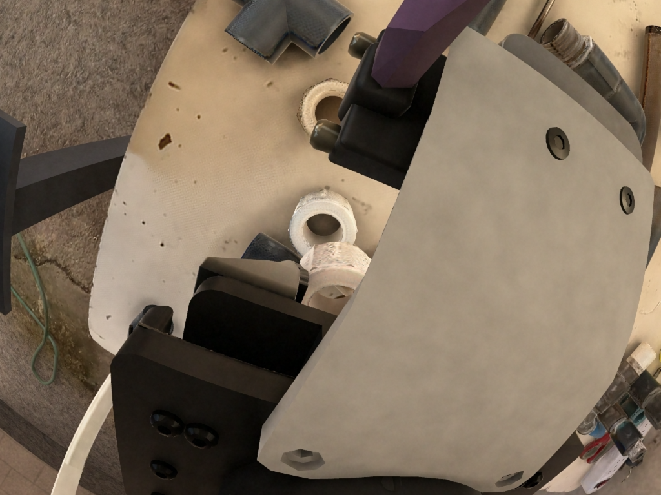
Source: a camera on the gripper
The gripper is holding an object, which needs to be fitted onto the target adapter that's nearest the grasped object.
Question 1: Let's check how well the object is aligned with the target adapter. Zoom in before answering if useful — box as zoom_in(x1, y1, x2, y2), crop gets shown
zoom_in(190, 170, 400, 380)
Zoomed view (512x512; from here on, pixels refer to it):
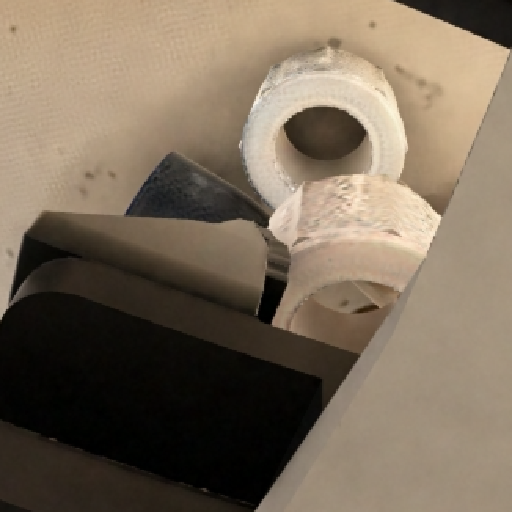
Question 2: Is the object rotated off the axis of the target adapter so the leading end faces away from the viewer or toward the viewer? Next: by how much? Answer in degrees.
2° toward
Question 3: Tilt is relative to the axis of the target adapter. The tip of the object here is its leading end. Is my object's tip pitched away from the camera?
No.
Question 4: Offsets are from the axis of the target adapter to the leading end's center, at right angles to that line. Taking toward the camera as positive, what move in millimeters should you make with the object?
9.7 mm
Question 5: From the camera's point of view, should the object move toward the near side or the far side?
Toward the near side.
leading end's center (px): (354, 263)
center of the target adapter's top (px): (322, 153)
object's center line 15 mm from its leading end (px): (355, 303)
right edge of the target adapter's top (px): (405, 156)
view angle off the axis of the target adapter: 19°
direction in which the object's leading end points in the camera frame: [0.00, -0.40, 0.92]
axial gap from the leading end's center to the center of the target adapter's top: 35.9 mm
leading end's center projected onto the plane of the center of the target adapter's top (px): (353, 193)
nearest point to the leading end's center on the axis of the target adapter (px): (316, 216)
